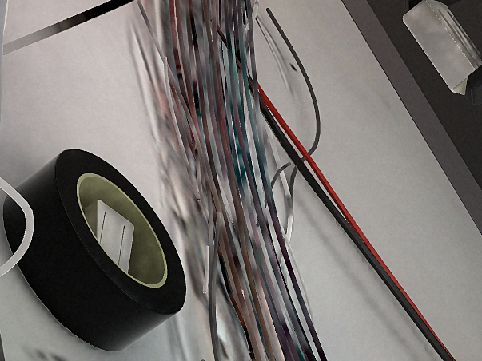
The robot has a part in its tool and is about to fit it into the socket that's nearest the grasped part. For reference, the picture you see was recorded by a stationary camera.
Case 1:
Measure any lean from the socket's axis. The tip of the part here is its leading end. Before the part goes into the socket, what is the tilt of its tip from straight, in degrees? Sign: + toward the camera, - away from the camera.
+1.7°
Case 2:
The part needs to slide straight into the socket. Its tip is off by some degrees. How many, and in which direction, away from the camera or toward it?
1.7 degrees, toward the camera.
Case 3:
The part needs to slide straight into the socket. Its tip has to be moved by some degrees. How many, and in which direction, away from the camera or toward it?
1.7 degrees, away from the camera.
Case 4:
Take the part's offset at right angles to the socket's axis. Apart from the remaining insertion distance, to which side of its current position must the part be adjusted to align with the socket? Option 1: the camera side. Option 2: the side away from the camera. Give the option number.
2
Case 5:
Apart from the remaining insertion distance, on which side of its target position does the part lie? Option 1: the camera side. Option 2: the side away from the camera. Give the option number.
1
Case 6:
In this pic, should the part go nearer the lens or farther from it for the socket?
Farther
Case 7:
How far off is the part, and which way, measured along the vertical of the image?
12 mm toward the bottom
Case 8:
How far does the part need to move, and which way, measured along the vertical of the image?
12 mm toward the top
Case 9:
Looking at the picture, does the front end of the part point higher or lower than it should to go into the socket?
lower
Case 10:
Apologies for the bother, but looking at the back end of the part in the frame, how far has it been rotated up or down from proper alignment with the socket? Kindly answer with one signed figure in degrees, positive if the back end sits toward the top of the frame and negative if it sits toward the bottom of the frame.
+2.6°
